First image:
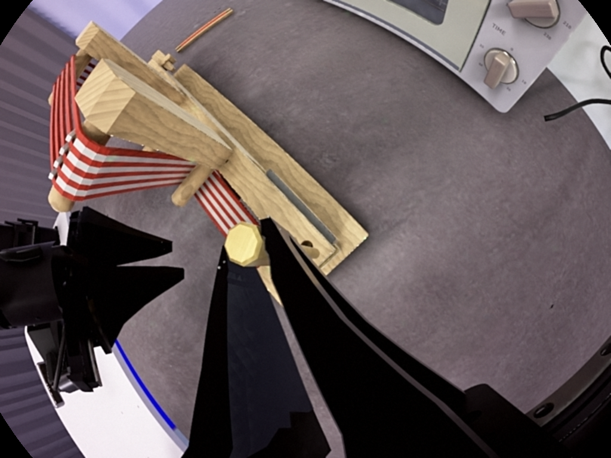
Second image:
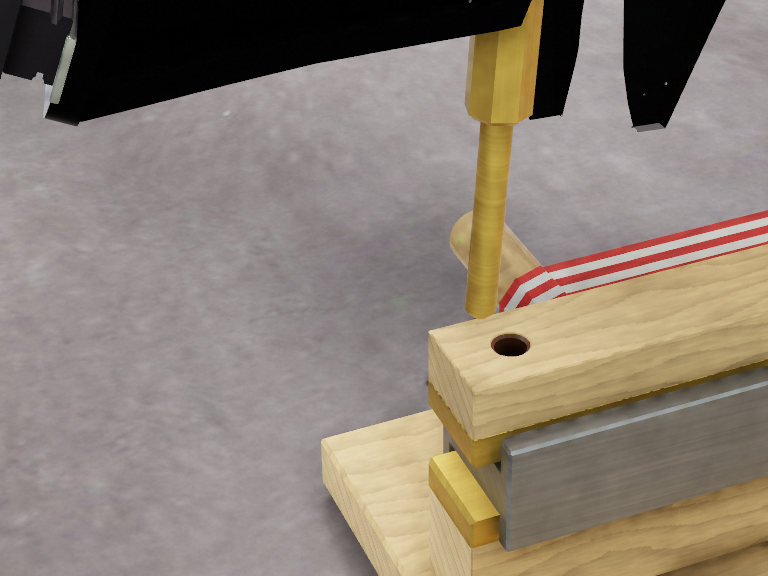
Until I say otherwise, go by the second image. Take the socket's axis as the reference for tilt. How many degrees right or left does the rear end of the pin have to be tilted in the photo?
3.6° left.
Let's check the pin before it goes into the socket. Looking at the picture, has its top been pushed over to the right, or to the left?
Right
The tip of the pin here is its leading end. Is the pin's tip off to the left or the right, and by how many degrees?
The left, 3.6°
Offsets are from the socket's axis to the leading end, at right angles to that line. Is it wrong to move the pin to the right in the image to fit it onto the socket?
No
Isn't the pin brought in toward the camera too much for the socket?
Yes
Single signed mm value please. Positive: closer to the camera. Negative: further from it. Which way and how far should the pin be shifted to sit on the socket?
-5.6
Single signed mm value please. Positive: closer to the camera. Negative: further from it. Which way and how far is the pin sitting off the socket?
5.6
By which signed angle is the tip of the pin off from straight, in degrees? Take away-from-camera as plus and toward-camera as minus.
-4.1°
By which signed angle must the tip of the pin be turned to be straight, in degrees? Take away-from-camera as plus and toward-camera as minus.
+4.1°
